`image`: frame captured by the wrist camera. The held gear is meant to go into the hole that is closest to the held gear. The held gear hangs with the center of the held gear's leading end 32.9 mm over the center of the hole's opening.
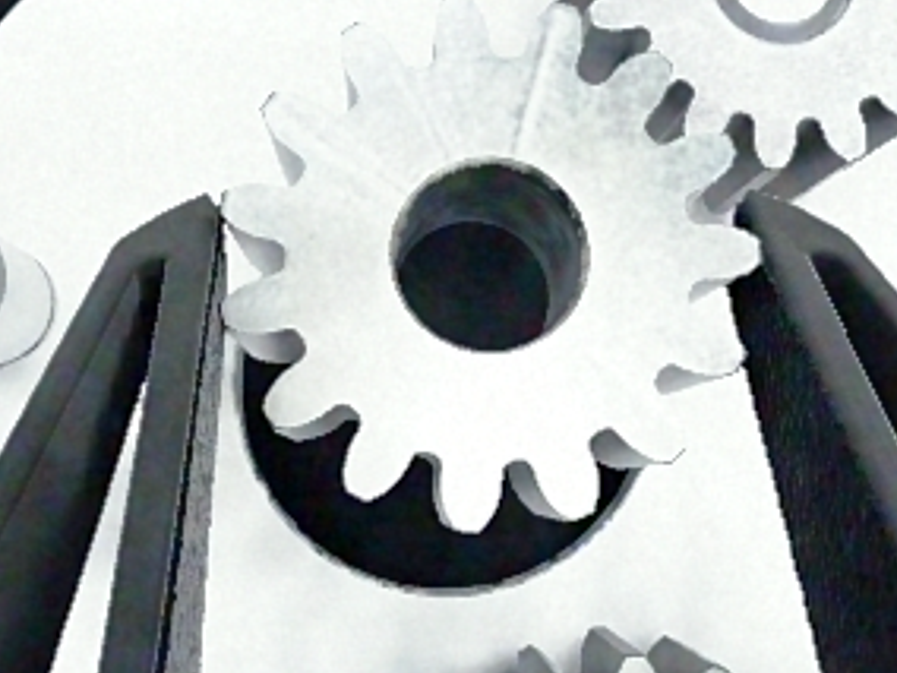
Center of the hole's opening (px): (448, 378)
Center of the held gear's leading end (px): (470, 298)
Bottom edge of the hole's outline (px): (448, 596)
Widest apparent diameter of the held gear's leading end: 441 px
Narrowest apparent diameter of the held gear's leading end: 435 px
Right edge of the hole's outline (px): (660, 379)
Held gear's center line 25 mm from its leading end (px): (488, 257)
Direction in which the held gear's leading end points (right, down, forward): [-0.05, 0.12, 0.99]
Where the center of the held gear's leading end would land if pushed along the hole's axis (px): (453, 332)
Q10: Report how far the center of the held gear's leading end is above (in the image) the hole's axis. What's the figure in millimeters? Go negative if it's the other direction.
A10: 5.5
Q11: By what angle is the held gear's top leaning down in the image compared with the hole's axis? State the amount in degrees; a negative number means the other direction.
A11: -1
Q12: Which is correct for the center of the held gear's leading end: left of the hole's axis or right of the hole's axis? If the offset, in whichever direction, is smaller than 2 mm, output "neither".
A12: neither
